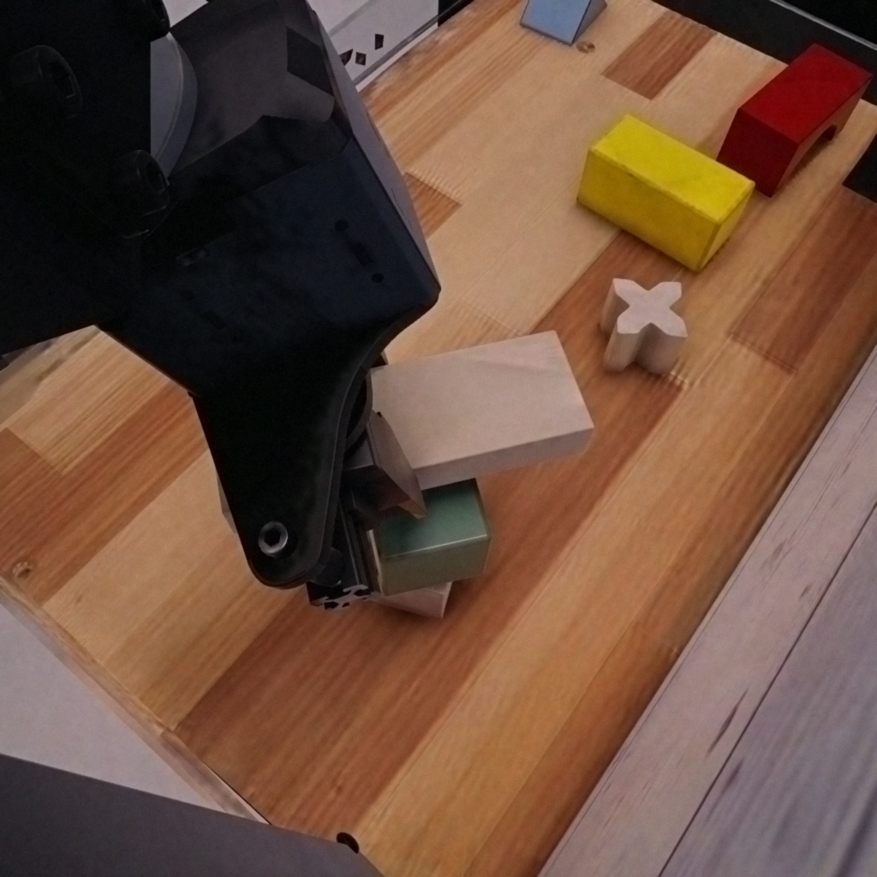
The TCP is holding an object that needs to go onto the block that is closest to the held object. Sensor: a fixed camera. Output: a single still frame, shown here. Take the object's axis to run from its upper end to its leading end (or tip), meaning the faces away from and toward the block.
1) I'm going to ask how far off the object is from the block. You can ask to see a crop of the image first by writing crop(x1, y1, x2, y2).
crop(130, 150, 640, 660)
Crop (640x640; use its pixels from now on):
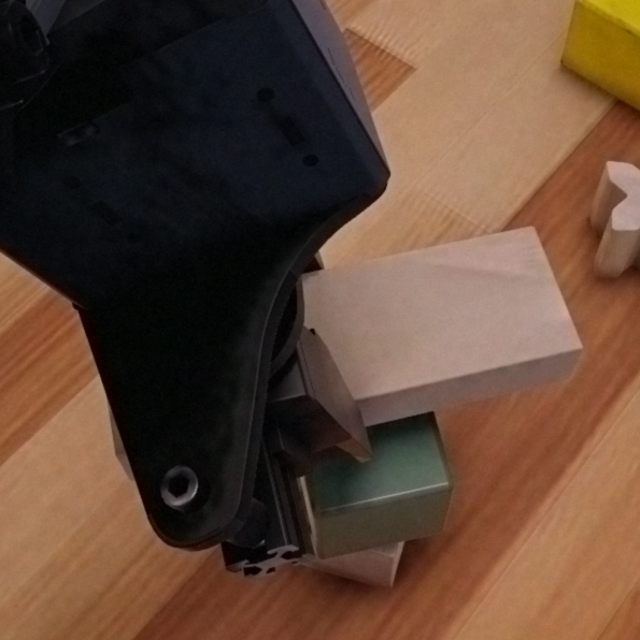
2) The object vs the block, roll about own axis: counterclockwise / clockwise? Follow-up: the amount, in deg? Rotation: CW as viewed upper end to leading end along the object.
Counterclockwise, 1 degree
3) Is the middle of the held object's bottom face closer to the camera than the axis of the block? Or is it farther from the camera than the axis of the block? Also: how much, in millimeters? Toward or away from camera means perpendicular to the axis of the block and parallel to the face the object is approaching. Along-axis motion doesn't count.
Farther, 11.8 mm
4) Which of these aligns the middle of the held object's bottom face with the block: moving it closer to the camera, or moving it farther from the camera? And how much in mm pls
Closer, 11.8 mm
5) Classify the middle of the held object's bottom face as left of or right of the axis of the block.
Left
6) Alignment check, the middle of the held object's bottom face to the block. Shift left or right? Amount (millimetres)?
Right, 6.0 mm
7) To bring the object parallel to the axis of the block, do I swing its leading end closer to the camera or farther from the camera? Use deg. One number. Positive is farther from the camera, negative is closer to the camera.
-1
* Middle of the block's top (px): (369, 439)
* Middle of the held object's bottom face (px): (339, 365)
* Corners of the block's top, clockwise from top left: (284, 392), (421, 364), (458, 487), (313, 520)
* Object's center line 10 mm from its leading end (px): (339, 341)
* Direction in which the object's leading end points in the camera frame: [-0.03, 0.46, 0.89]
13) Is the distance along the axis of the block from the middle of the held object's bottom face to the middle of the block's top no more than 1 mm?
No
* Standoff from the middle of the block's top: 10.9 mm
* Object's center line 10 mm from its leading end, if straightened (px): (339, 341)
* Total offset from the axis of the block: 13.3 mm
